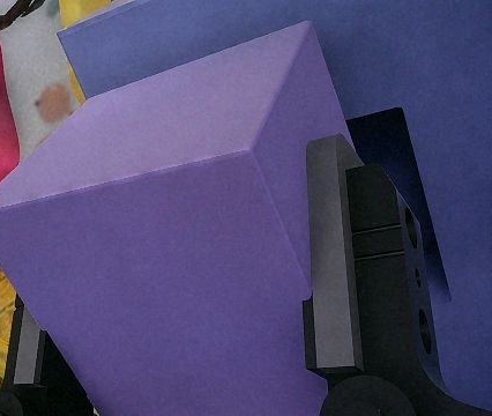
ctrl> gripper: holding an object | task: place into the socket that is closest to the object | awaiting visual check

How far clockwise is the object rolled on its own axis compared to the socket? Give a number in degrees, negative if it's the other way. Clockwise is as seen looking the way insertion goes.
-1
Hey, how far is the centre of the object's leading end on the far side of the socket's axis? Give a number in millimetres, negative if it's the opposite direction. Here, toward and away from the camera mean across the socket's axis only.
-18.2
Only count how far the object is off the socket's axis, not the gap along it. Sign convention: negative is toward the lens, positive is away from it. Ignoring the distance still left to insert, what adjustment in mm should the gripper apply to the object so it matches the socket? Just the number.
18.2
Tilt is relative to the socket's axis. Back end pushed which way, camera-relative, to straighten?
Toward the camera.
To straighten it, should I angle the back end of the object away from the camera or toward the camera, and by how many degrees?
Toward the camera, 6 degrees
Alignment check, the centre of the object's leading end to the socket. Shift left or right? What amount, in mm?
right, 22.0 mm
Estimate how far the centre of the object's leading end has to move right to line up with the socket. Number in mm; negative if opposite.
+22.0
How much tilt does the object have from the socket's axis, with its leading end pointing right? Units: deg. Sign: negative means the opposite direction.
+1
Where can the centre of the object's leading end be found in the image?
(234, 167)
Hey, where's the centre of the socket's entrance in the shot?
(313, 232)
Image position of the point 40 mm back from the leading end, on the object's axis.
(176, 280)
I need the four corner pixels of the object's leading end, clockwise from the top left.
(88, 97), (311, 17), (390, 242), (179, 274)
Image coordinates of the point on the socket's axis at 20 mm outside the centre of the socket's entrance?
(303, 277)
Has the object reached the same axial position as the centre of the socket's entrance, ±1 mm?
no
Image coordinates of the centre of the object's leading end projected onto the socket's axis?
(306, 265)
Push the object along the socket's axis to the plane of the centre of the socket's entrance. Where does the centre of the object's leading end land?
(247, 141)
